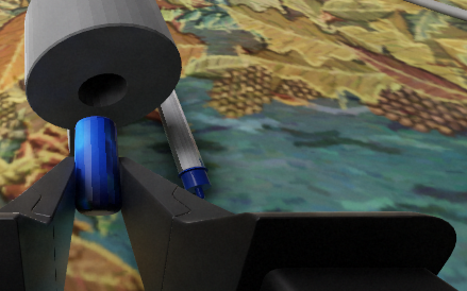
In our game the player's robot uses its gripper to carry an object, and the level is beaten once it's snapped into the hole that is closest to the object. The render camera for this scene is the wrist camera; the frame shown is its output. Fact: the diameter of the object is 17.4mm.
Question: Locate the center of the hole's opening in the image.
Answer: x=103, y=91
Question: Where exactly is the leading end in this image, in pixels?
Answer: x=95, y=125
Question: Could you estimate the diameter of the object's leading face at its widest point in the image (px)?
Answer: 41
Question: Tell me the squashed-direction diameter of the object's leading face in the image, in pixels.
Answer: 19
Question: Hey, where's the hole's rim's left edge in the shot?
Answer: x=78, y=96
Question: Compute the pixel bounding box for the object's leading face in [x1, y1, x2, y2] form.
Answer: [75, 115, 116, 134]
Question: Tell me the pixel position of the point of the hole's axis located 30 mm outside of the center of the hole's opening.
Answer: x=115, y=153
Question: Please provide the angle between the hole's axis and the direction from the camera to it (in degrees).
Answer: 51.1
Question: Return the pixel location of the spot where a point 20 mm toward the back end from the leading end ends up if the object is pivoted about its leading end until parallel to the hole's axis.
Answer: x=103, y=168
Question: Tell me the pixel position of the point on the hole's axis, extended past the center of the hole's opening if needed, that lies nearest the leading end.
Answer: x=108, y=116
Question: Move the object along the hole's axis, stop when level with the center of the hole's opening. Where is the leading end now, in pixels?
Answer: x=91, y=101
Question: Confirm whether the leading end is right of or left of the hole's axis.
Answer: left
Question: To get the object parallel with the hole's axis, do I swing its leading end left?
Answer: yes
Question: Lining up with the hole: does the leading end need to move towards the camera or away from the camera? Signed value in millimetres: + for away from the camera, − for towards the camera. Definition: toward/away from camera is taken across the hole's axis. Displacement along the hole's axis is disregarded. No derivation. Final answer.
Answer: -5
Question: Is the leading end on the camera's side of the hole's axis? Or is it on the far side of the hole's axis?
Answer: far side
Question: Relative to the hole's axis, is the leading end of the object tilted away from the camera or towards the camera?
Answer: towards
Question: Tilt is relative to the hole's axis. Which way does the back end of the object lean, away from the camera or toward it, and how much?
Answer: Away from the camera, 3.3 degrees.
